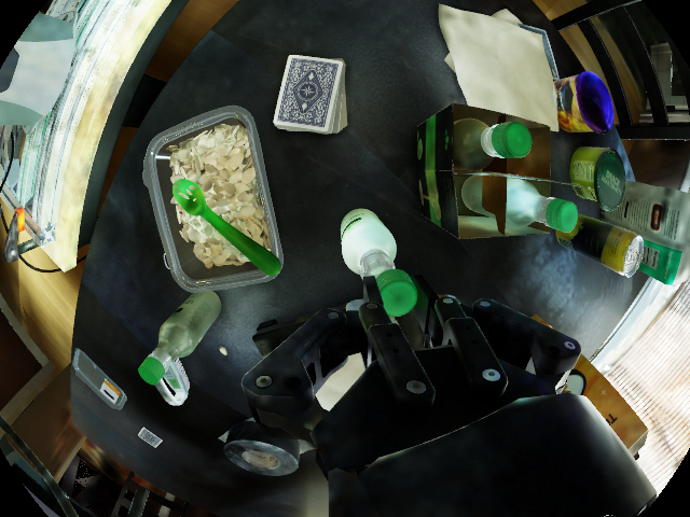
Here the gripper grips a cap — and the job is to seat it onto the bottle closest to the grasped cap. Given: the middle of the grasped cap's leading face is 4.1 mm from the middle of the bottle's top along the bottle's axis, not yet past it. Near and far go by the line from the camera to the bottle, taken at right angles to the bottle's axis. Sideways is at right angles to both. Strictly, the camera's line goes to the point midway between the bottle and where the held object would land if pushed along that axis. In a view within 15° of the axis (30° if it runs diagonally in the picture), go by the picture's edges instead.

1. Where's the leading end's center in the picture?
x=392, y=286

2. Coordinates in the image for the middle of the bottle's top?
x=381, y=280

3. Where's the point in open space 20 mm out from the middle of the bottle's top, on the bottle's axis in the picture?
x=386, y=293

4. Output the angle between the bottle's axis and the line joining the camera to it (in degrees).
25.1

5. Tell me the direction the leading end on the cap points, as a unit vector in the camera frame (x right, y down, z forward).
[-0.04, -0.33, 0.94]

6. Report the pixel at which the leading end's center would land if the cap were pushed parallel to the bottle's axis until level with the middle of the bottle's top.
x=390, y=283

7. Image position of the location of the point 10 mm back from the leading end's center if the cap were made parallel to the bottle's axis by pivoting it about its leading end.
x=395, y=293

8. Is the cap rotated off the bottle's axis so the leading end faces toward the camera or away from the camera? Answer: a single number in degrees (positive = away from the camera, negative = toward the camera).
-0.8

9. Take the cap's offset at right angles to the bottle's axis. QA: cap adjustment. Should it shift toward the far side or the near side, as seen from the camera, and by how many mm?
Near side, 5.1 mm

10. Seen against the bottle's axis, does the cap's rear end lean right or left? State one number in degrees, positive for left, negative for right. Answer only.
0.0

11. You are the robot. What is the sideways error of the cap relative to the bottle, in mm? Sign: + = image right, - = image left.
+4.9 mm
